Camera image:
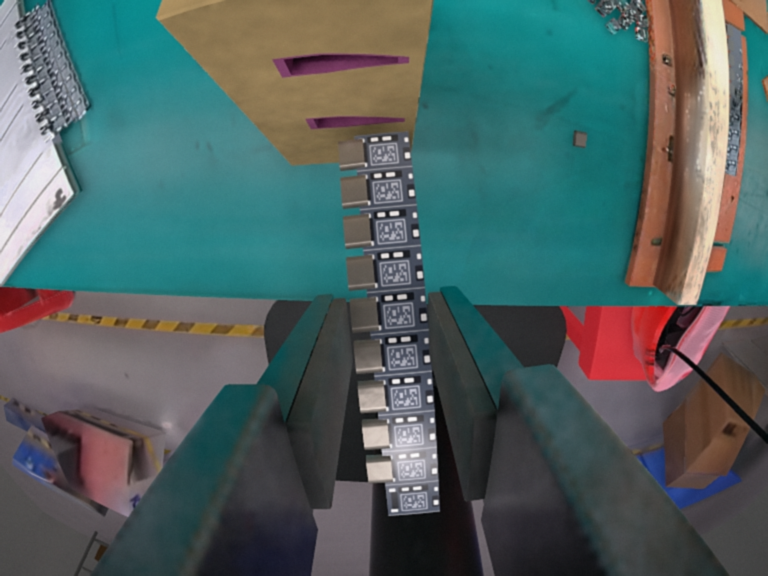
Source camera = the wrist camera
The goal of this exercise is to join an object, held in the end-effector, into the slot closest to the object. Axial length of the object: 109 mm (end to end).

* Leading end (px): (373, 134)
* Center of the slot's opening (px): (355, 121)
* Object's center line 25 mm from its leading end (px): (382, 220)
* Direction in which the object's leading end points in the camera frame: [-0.10, -0.99, 0.03]
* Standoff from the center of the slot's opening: 5 mm
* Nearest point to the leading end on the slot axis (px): (355, 135)
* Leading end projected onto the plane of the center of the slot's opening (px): (373, 120)
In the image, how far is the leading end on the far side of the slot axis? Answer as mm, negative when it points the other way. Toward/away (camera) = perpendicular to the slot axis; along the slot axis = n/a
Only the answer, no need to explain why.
-1
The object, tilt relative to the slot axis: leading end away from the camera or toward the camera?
Away
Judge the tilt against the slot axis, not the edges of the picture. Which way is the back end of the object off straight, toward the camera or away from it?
Toward the camera, by 3°.
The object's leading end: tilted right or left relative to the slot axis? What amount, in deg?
5° left
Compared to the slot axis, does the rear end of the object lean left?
No
